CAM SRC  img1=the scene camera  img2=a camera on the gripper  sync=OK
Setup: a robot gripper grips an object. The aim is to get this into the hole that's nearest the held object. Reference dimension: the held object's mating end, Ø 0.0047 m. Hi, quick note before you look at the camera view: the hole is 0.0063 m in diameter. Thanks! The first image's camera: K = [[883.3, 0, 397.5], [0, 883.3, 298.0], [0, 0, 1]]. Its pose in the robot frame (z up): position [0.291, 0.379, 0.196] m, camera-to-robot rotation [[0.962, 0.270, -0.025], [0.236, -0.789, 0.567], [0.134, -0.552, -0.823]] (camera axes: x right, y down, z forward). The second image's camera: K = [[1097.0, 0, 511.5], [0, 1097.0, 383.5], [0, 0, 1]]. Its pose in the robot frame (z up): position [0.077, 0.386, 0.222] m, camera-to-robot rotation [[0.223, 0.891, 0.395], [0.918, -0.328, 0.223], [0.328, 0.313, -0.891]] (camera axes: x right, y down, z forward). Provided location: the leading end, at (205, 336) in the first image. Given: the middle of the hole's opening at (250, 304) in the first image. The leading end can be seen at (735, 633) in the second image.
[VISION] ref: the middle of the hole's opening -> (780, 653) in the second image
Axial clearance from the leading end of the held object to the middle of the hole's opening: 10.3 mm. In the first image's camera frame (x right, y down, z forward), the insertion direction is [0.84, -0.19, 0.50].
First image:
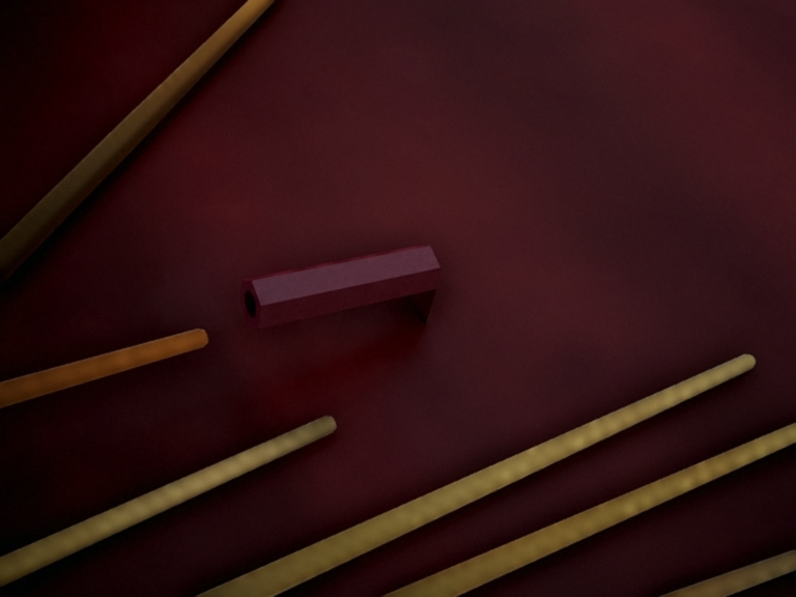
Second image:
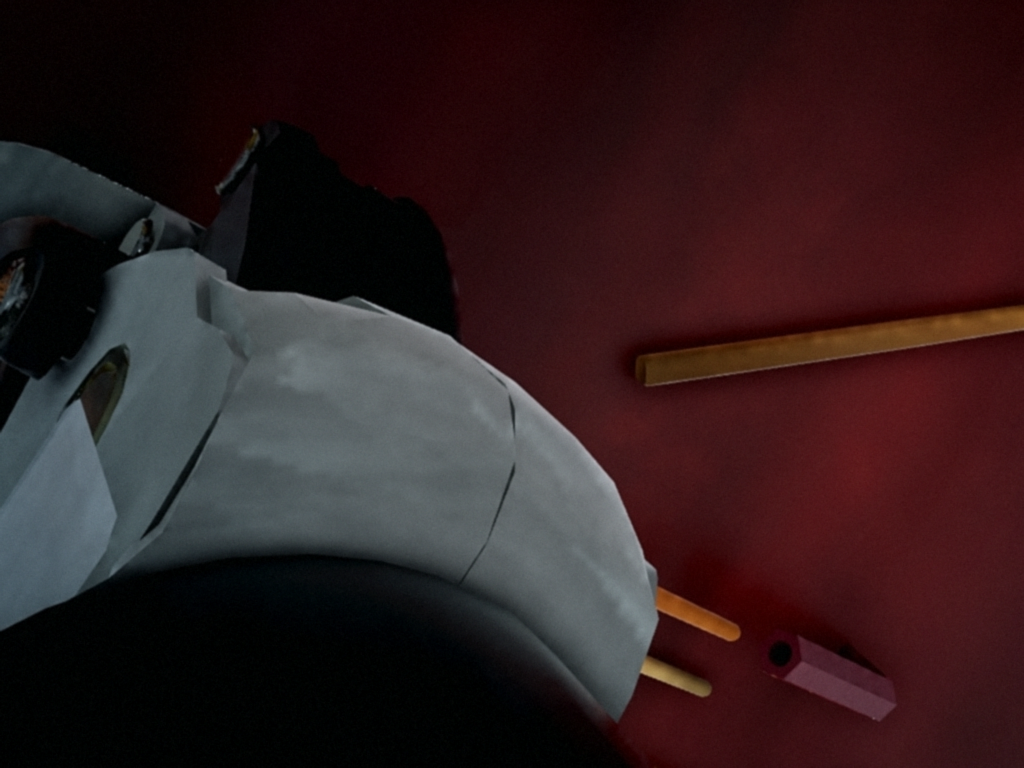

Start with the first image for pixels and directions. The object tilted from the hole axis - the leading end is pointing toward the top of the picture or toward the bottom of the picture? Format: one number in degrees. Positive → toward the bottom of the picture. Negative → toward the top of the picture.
-3
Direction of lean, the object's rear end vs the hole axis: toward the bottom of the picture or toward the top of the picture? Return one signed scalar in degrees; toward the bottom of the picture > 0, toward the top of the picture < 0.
3
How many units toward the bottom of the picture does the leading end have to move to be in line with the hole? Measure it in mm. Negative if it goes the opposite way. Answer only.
-5.0
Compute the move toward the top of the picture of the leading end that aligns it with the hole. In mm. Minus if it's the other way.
5.0
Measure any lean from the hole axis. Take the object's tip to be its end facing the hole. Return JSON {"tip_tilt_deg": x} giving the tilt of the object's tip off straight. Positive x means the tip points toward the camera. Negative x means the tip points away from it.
{"tip_tilt_deg": 3}
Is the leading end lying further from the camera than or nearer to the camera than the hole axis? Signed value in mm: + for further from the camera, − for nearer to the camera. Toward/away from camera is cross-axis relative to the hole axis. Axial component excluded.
4.3
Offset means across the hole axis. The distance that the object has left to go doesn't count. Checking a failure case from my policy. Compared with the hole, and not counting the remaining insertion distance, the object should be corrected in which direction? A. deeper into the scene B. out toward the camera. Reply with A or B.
B
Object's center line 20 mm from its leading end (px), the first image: (116, 361)
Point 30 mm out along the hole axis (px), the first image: (116, 332)
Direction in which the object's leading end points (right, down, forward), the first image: [0.86, -0.25, 0.45]
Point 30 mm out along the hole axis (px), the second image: (708, 620)
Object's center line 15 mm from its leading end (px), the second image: (695, 615)
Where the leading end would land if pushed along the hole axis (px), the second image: (758, 644)
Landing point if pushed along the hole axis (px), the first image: (248, 326)
